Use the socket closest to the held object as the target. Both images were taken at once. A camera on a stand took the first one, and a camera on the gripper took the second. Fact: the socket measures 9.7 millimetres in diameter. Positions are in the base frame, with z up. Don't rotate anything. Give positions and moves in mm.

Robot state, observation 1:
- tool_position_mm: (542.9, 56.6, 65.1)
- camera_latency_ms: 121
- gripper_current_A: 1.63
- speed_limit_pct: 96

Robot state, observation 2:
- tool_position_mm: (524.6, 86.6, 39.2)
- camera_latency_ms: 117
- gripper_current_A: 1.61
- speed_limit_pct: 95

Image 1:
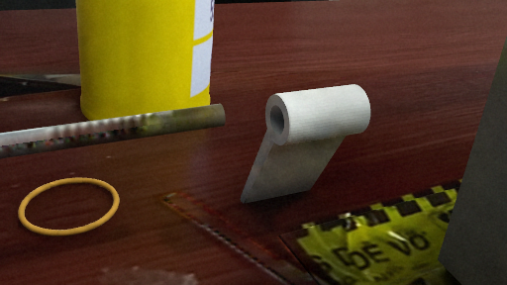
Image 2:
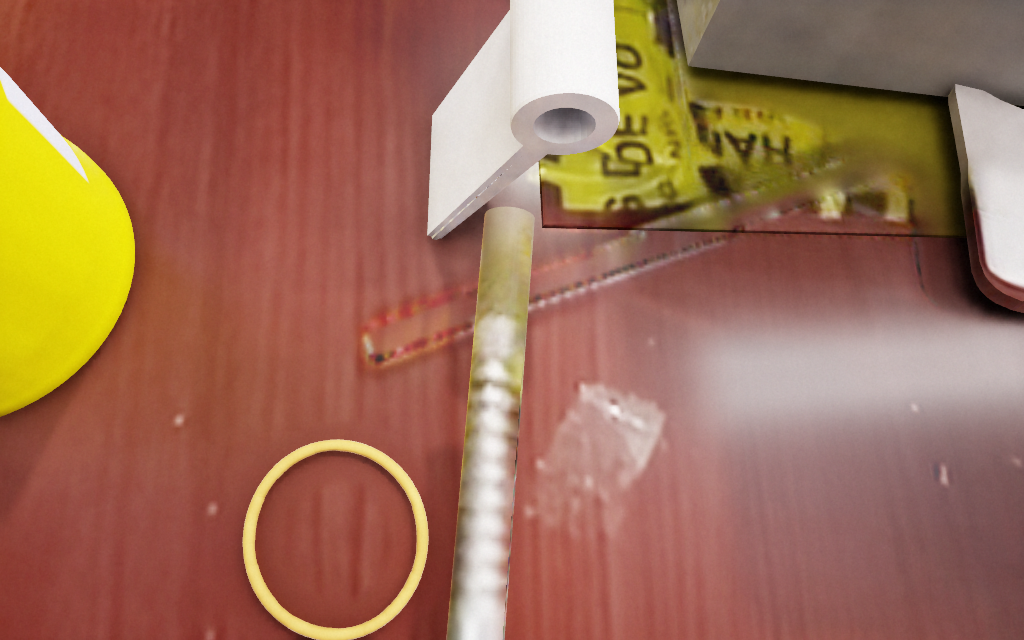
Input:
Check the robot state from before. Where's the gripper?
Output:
(524.6, 86.6, 39.2)
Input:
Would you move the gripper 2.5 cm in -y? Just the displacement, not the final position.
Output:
(0.0, -25.0, 0.0)
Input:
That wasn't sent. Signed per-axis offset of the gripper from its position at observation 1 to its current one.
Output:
(-18.3, 30.0, -25.9)
